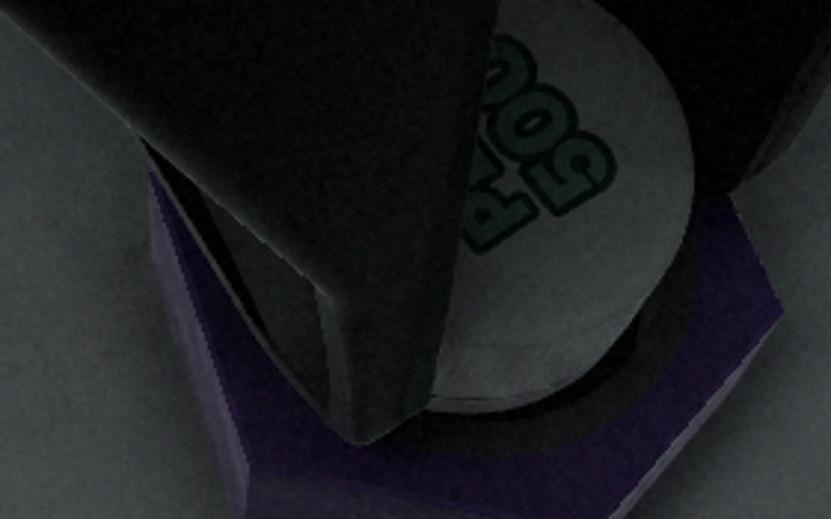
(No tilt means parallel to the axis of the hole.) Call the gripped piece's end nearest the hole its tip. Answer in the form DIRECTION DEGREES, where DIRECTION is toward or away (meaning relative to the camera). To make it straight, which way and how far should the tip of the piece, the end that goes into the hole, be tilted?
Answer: toward 4

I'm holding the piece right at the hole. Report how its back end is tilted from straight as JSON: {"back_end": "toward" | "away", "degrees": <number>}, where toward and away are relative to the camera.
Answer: {"back_end": "toward", "degrees": 4}

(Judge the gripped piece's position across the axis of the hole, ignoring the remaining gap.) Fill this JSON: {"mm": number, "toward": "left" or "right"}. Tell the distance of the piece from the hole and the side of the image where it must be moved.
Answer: {"mm": 1.6, "toward": "right"}

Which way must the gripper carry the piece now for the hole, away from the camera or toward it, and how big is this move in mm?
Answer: Away from the camera, 1.4 mm.

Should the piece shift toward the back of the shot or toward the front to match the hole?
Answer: Toward the back

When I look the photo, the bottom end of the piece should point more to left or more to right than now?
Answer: right

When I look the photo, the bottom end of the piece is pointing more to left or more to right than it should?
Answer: left
